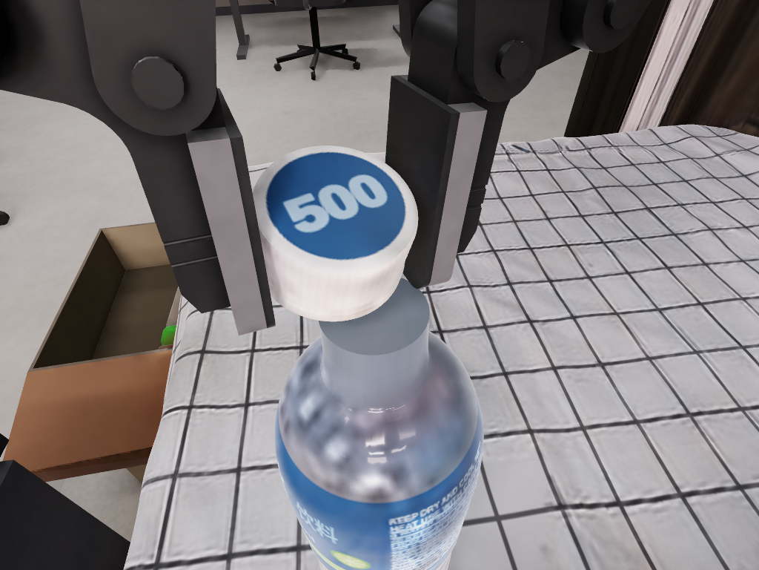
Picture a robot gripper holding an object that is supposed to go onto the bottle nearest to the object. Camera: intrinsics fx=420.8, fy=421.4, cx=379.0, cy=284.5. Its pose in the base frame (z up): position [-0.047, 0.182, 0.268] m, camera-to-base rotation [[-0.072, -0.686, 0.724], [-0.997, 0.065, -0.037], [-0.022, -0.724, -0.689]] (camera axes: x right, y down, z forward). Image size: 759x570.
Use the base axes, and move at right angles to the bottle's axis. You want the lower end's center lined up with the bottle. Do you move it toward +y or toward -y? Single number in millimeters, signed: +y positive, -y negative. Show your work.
Move to the right ≈ 8.3 mm, along [0.04, -1.00, 0.00]
Move further from the camera ≈ -5.6 mm, along [1.00, 0.04, 0.00]
y: 8.3 × -1.0 + -5.6 × 0.04 = -8.5 mm
So: -8.5

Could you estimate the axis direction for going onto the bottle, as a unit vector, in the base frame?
[0.00, 0.00, -1.00]

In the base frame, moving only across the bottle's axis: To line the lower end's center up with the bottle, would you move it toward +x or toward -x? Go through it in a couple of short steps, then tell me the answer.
Move to the right ≈ 8.3 mm, along [0.04, -1.00, 0.00]
Move further from the camera ≈ -5.6 mm, along [1.00, 0.04, 0.00]
x: 8.3 × 0.04 + -5.6 × 1.0 = -5.3 mm
So: -x

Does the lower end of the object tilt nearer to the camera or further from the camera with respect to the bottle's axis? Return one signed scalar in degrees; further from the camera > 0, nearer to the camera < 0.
17

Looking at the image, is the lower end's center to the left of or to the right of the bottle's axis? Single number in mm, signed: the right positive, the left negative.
-8.3

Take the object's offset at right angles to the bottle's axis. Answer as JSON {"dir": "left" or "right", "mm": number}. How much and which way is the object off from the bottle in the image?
{"dir": "left", "mm": 8.3}

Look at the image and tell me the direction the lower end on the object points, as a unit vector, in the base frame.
[0.28, 0.18, -0.94]

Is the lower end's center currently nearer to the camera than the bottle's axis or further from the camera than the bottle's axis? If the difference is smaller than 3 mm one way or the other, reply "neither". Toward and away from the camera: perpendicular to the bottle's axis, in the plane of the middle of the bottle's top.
further
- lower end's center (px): [330, 255]
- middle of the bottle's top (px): [373, 310]
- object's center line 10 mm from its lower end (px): [334, 226]
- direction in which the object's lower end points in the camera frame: [-0.18, 0.50, 0.85]
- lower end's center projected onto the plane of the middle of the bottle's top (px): [335, 296]
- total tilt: 20°
